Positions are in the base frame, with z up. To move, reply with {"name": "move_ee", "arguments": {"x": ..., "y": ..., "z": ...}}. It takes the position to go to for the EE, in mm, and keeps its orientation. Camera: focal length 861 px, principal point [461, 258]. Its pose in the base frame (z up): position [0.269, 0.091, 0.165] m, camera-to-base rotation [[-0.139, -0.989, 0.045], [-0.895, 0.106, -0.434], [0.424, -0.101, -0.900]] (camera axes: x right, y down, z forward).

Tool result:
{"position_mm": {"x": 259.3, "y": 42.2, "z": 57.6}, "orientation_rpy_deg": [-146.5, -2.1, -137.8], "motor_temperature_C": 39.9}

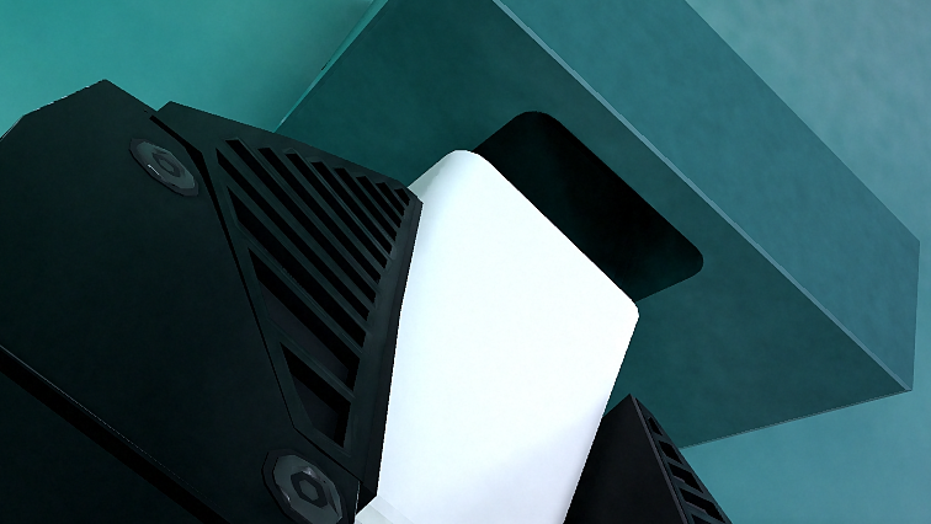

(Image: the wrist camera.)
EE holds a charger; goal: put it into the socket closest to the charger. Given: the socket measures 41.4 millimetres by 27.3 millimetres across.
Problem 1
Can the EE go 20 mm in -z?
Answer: {"name": "move_ee", "arguments": {"x": 259.3, "y": 42.2, "z": 37.6}}

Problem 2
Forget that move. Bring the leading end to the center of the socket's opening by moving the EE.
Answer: {"name": "move_ee", "arguments": {"x": 265.0, "y": 26.1, "z": 52.2}}
